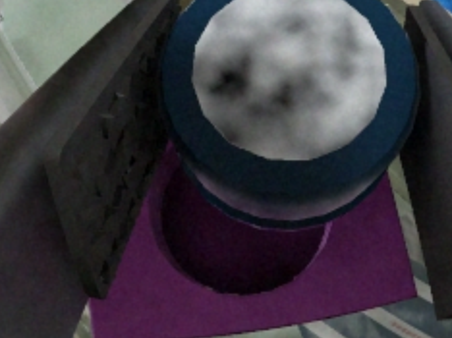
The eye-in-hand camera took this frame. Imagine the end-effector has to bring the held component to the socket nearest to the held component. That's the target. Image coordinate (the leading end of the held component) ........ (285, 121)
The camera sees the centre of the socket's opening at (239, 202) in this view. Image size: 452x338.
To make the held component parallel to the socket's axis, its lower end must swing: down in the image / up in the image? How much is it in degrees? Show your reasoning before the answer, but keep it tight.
Lower end at (285, 121)
20 mm back along its center line: (288, 79)
If it were straight, that would be at (289, 76)
The difference has a component of 3.2 px down in the image
At about 5.96 px/mm, that's 3.2 / 5.96 = 0.5 mm
Its upper end leans asin(0.5 / 20) = 1° that way, so its lower end points up in the image
Answer: down, 1 deg

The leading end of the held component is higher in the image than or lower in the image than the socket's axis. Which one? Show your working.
Lower end at (285, 121), socket at (239, 202)
Gap along the axis ≈ 26.9 mm
Pushed straight in, it lands at (281, 159)
Its miss has a component of 43.8 px up in the image
Scale that way ≈ 4.05 px/mm
Offset = 43.8 / 4.05 = 10.8 mm
Answer: higher

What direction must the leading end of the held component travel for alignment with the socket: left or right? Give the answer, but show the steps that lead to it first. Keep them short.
Lower end at (285, 121), socket at (239, 202)
Gap along the axis ≈ 26.9 mm
Pushed straight in, it lands at (281, 159)
Its miss has a component of 41.5 px right
Scale that way ≈ 4.22 px/mm
Offset = 41.5 / 4.22 = 9.8 mm
Answer: left
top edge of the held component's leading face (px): (283, 25)
